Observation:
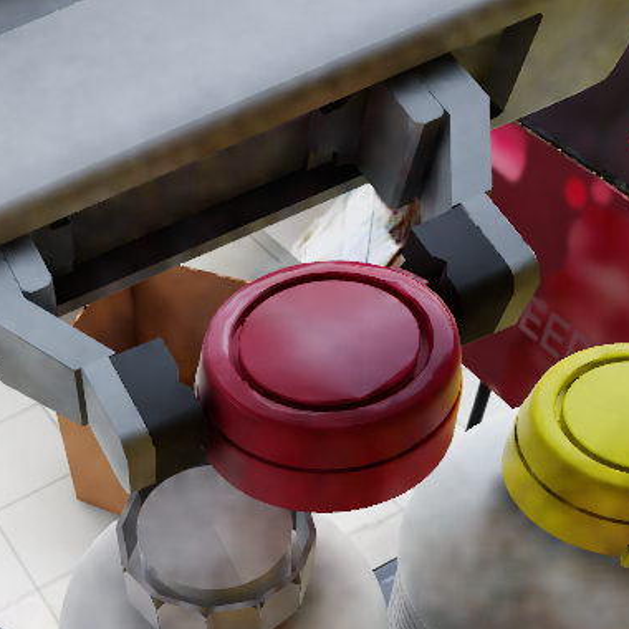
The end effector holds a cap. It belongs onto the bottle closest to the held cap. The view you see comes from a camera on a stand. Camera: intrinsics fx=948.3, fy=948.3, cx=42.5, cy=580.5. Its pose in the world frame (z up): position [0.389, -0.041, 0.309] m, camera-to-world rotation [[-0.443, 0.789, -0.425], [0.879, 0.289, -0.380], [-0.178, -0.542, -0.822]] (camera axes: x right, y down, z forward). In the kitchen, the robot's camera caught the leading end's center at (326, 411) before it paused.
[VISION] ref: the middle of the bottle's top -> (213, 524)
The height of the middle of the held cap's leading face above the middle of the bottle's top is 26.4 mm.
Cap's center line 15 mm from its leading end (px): (331, 349)
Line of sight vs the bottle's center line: 36°
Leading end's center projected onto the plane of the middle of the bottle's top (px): (317, 502)
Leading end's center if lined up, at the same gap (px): (208, 437)
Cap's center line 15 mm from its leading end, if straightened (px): (332, 349)
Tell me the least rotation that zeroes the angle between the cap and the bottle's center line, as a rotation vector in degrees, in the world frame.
[-1, 0, 0]
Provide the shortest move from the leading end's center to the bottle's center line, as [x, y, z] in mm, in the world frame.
[11.8, -17.4, 0.0]
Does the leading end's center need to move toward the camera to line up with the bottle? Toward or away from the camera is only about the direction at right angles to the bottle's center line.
Yes
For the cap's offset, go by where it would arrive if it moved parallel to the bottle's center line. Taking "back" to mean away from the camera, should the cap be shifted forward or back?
forward
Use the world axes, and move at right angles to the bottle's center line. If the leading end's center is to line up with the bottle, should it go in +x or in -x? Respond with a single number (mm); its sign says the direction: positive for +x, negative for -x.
11.8
